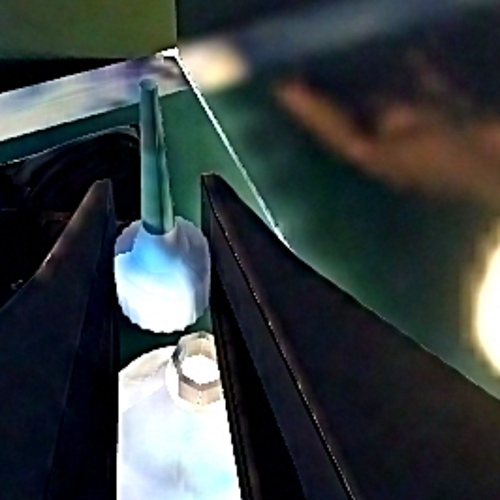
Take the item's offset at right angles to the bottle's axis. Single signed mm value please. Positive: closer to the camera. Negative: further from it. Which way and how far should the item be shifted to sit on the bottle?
-5

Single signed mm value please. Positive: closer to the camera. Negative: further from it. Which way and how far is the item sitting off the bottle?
5

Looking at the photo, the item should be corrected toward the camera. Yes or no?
No

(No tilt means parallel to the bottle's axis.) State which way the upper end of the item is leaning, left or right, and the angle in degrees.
Left, 4 degrees

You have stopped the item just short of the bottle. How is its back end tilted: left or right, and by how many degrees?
Left, 4°

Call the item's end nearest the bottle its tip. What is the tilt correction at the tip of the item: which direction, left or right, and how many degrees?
Left, 4°

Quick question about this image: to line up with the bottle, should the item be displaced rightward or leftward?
It should be displaced rightward.

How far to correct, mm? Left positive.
-8 mm
